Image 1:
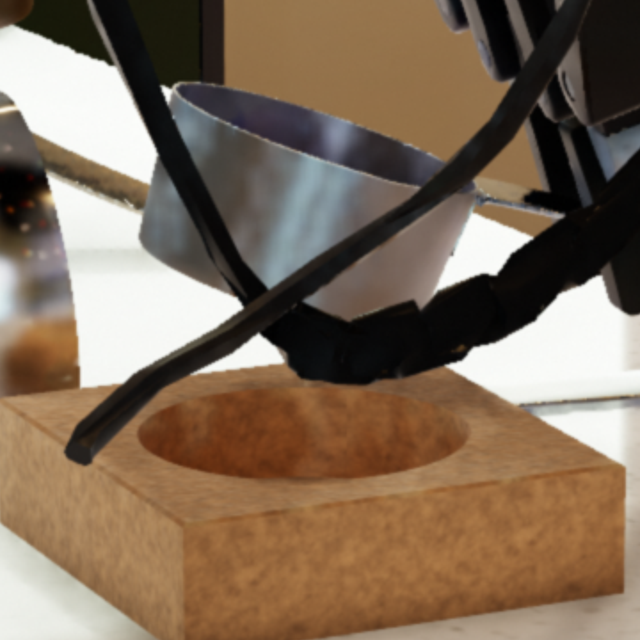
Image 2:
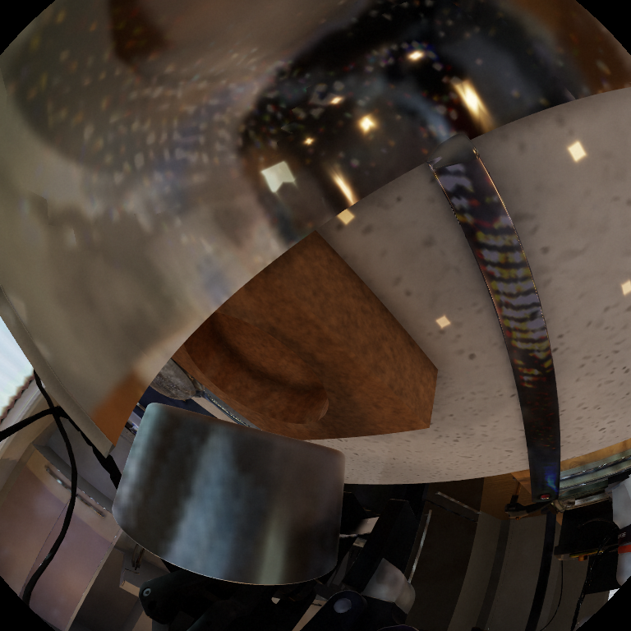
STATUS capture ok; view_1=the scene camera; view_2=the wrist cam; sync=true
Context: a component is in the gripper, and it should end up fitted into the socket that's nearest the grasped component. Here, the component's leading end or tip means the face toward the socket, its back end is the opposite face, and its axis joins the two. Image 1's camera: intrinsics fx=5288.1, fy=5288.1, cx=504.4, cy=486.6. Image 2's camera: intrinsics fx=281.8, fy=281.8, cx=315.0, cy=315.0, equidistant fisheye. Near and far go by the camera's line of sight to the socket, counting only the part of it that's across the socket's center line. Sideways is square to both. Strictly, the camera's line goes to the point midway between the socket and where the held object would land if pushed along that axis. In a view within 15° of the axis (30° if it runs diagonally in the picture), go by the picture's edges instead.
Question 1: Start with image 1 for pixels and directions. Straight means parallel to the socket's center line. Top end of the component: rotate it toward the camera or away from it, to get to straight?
Toward
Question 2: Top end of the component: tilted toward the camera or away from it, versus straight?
Away
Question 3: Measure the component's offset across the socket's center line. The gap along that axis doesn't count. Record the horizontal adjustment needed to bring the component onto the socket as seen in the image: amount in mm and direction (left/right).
4.6 mm right
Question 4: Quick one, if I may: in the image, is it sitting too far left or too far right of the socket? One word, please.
left
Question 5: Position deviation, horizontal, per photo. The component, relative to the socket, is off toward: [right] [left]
Left
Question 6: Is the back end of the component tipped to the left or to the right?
right
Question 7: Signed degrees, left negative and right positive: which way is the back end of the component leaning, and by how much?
+18°
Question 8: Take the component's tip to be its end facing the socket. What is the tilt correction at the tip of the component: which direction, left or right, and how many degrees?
Right, 18°
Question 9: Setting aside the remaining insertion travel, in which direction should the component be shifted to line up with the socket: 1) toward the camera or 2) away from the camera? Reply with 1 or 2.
1
